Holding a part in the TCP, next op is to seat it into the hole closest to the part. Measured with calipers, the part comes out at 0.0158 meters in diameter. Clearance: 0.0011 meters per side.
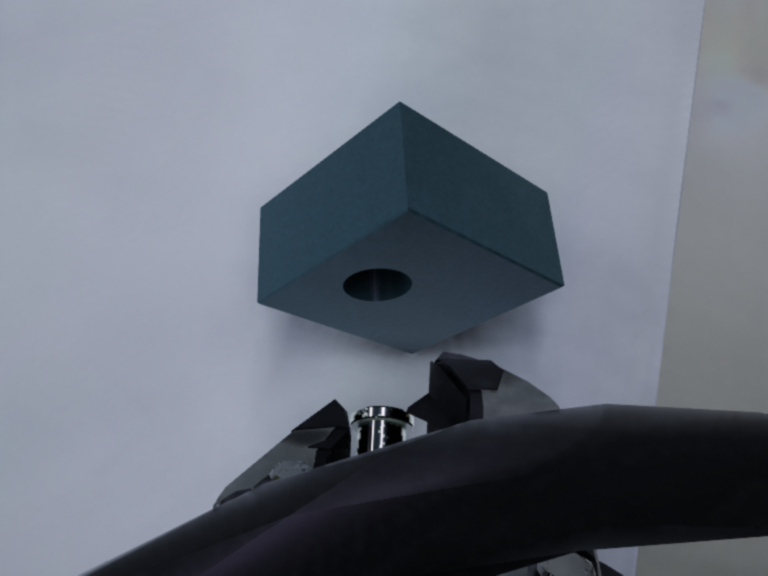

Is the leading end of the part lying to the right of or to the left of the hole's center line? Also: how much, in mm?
Left, 0.5 mm

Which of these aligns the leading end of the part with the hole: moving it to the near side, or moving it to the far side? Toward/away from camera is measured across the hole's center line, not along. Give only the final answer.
Near side

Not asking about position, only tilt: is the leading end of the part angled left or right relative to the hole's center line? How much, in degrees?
Right, 5°

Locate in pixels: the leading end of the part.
x=382, y=416

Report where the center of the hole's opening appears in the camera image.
x=377, y=285

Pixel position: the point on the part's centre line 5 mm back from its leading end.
x=381, y=435

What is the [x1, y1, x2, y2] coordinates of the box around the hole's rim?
[343, 268, 412, 301]

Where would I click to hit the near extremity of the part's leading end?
x=381, y=405

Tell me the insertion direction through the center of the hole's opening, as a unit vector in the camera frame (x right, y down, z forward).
[-0.05, -0.88, 0.47]

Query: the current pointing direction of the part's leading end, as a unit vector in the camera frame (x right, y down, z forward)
[0.04, -0.87, 0.49]

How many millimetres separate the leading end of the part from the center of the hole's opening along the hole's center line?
33.0 mm

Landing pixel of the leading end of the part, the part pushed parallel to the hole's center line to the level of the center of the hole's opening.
x=376, y=298

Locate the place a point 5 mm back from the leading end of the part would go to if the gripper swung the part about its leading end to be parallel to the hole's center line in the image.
x=383, y=435
